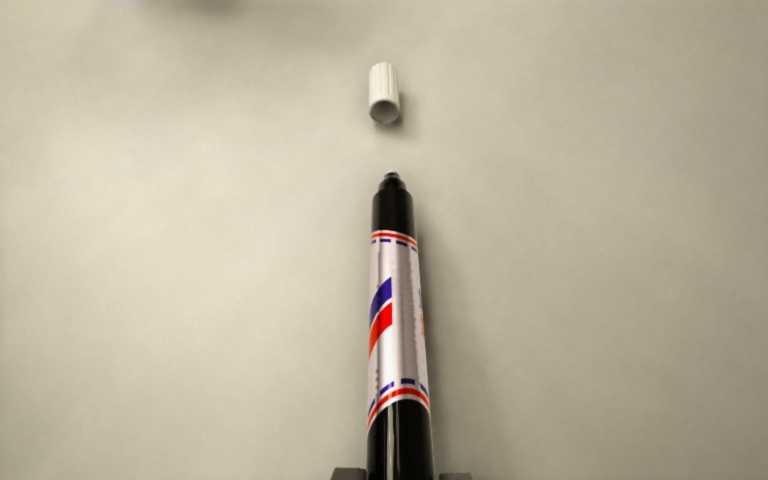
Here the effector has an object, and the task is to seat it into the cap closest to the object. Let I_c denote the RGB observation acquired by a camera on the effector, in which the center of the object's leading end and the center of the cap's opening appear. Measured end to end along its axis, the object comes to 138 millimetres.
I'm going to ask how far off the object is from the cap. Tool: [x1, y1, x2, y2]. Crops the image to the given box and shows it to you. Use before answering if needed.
[260, 10, 500, 250]
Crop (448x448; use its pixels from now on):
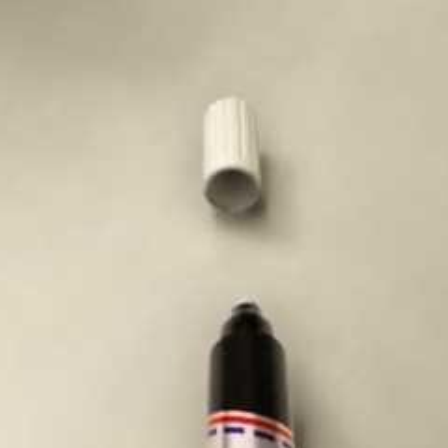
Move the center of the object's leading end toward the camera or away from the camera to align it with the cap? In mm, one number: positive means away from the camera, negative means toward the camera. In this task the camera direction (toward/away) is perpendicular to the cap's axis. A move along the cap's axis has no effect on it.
2
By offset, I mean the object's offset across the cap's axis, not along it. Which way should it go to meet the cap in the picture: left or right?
Left
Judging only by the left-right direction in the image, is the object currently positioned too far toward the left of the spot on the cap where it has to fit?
No
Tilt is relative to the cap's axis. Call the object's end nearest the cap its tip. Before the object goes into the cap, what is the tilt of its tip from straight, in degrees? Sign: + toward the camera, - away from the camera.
-11°
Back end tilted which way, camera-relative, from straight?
Toward the camera.
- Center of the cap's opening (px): (232, 190)
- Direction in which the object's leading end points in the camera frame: [-0.01, -0.65, 0.76]
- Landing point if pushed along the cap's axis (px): (242, 183)
